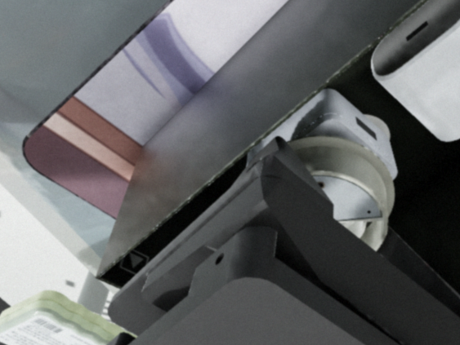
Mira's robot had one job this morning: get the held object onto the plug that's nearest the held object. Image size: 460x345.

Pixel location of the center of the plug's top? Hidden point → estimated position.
[320, 182]

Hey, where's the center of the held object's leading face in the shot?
[322, 193]

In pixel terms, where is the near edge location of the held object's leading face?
[318, 133]

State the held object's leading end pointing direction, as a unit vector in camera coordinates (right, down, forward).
[0.07, -0.57, 0.82]

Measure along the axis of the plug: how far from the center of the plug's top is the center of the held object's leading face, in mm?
10.0 mm

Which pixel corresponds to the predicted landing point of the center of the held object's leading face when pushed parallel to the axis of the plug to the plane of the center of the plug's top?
[321, 177]

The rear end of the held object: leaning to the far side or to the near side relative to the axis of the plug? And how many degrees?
Near side, 7°

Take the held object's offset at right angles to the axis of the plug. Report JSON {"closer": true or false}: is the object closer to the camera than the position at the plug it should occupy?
{"closer": true}

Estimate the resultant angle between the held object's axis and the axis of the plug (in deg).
8°
